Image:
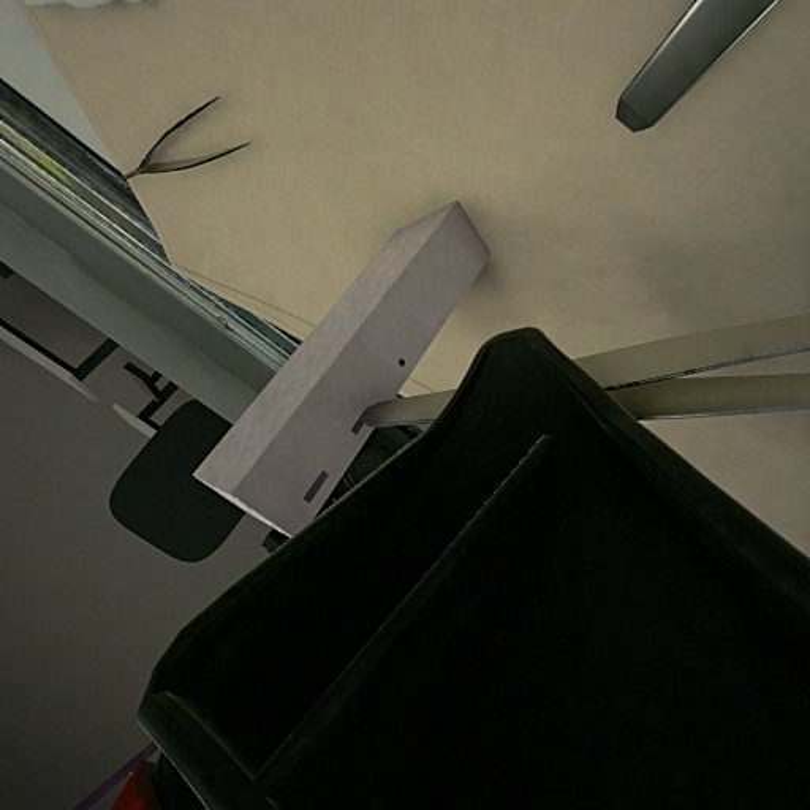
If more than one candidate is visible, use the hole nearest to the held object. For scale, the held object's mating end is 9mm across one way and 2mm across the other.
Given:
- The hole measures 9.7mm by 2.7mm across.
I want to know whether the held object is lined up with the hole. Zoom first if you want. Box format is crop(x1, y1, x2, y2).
crop(310, 360, 470, 520)
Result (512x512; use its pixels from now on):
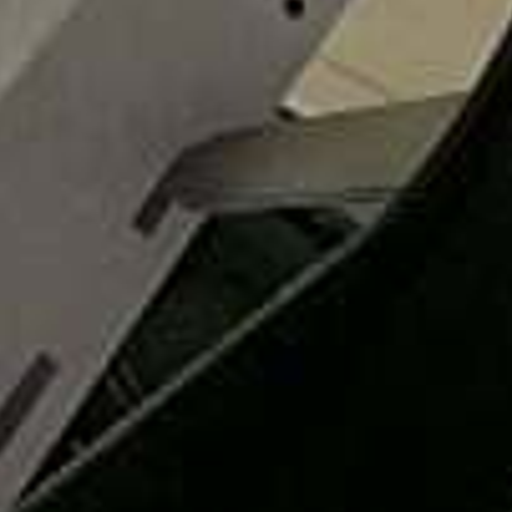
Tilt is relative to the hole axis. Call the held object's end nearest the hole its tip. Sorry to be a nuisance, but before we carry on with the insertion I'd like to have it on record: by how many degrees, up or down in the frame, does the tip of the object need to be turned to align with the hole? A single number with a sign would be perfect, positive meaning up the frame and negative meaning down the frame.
+6.1°
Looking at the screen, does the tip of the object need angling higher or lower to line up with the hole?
Higher
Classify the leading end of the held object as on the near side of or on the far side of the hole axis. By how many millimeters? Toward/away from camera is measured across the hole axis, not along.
Near side, 3.0 mm
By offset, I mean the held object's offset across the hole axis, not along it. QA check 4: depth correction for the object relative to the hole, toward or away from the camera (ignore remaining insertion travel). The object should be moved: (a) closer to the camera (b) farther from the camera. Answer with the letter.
b
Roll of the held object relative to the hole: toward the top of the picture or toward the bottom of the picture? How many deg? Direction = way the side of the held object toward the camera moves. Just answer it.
Up, 0.7°
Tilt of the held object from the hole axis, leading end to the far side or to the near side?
Near side
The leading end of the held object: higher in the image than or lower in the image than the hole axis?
Higher
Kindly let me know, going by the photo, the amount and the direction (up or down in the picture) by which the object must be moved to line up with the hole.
Down, 1.4 mm
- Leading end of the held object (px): (174, 175)
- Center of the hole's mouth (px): (166, 190)
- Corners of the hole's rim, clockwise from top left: (185, 141), (203, 159), (147, 240), (128, 222)
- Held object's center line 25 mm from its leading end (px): (389, 151)
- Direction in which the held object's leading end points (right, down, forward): [-0.72, 0.09, 0.69]
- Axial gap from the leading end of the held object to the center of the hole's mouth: 5.7 mm
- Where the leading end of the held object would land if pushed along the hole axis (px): (139, 174)
